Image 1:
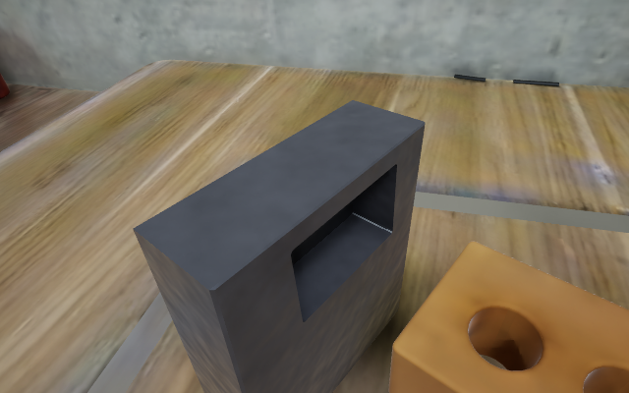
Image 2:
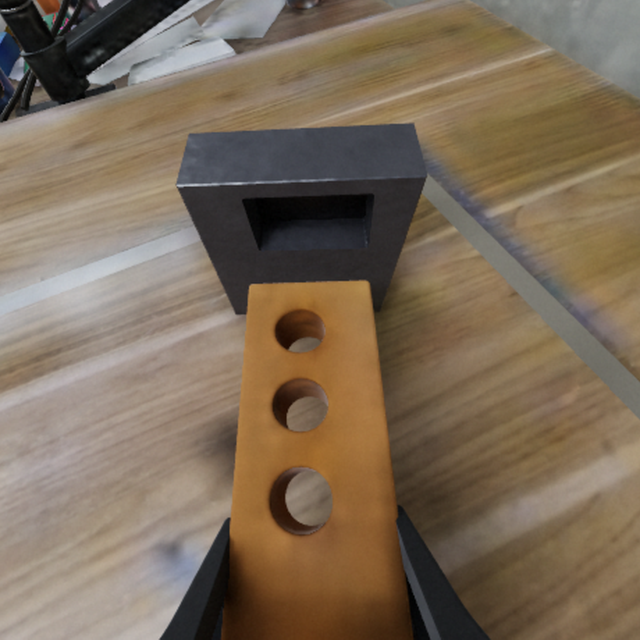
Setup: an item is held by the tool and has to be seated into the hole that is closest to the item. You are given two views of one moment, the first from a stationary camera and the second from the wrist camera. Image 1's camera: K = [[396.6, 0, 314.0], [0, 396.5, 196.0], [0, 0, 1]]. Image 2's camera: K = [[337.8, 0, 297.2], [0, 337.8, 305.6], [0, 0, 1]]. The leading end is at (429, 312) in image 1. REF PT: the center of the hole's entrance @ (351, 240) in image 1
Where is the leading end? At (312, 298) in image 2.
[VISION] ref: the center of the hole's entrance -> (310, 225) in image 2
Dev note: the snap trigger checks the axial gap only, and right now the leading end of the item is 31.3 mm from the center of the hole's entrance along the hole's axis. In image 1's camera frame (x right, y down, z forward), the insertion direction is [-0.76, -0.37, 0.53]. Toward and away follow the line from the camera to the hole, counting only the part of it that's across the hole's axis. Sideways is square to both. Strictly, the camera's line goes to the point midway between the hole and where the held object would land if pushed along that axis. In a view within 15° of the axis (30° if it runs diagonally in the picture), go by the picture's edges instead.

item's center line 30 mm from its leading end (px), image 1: (526, 369)
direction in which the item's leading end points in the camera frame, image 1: [-0.76, -0.38, 0.53]
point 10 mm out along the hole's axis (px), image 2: (311, 242)
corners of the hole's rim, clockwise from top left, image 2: (241, 198), (379, 193), (368, 248), (255, 251)
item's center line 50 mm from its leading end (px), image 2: (313, 412)
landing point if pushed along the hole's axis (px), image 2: (311, 244)
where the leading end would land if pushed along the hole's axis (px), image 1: (351, 267)

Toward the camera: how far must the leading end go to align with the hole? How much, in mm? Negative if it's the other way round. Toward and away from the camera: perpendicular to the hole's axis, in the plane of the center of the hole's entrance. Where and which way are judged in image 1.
10.6

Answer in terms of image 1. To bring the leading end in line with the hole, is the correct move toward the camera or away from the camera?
toward

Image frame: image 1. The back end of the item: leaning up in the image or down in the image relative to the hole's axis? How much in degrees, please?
down, 1°

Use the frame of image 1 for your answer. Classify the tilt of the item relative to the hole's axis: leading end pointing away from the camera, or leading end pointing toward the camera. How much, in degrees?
0°

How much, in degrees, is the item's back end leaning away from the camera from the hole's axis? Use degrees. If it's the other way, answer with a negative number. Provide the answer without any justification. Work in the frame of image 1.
0

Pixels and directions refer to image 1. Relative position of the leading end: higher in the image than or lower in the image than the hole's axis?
lower

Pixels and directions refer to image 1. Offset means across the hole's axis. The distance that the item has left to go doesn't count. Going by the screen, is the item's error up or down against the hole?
The error is down on the screen.
